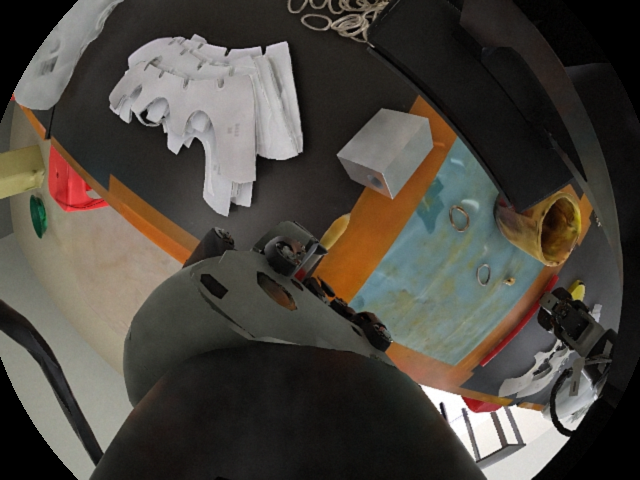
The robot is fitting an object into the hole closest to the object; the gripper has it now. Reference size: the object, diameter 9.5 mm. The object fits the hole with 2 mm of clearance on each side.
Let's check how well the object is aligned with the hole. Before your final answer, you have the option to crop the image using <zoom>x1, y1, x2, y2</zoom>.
<zoom>320, 150, 420, 250</zoom>
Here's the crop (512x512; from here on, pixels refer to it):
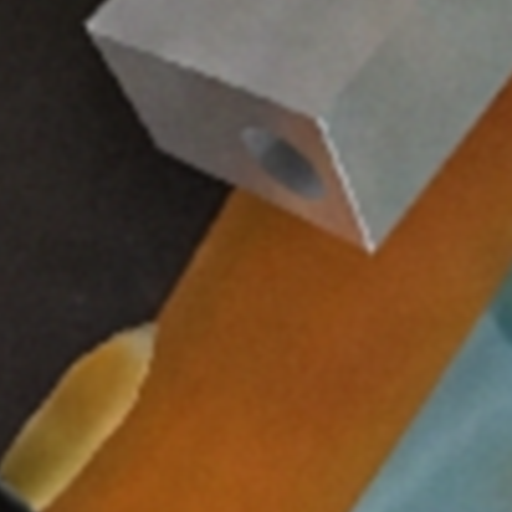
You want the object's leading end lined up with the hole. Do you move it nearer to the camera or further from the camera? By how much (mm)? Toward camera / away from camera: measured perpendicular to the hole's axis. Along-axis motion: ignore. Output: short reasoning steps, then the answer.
Leading end at [154, 323], hole at [283, 164]
Gap along the axis ≈ 26.4 mm
Pushed straight in, it lands at [274, 180]
Its miss has a component of 18.8 px further from the camera
Scale that way ≈ 2.64 px/mm
Offset = 18.8 / 2.64 = 7.1 mm
=> Nearer, 7.1 mm
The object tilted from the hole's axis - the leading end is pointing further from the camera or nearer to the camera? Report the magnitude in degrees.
Further, 4°
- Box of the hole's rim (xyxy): [243, 127, 325, 199]
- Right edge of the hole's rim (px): [323, 197]
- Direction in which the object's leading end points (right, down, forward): [0.63, -0.77, 0.10]
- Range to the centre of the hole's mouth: 16.1 cm
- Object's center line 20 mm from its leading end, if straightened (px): [57, 437]
